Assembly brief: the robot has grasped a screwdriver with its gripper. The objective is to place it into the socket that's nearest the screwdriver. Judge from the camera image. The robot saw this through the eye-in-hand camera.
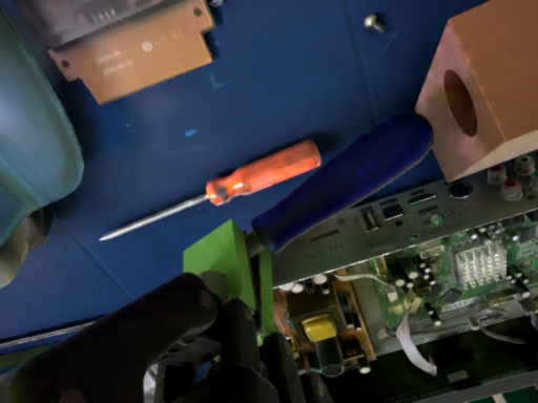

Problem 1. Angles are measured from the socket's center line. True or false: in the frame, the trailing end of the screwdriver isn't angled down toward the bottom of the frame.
False
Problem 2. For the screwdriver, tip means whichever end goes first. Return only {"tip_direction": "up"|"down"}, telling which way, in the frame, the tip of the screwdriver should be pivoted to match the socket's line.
{"tip_direction": "down"}
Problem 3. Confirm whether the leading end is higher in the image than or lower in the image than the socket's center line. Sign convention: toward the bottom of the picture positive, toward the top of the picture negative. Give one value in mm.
1.9
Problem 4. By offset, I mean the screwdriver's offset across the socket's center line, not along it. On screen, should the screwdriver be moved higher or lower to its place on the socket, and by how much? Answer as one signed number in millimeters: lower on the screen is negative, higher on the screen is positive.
+1.9 mm
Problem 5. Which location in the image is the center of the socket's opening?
[459, 103]
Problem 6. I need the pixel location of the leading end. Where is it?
[426, 123]
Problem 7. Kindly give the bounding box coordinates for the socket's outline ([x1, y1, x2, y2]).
[443, 69, 477, 137]
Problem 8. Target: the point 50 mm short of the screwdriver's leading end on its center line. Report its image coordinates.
[305, 207]
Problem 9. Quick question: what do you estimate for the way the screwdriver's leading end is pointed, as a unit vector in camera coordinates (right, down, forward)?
[0.81, -0.57, -0.15]
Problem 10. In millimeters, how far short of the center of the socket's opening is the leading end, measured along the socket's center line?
12.0 mm
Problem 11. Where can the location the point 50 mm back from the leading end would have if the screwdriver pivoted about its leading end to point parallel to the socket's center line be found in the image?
[290, 178]
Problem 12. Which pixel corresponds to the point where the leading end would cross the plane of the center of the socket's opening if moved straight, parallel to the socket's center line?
[461, 109]
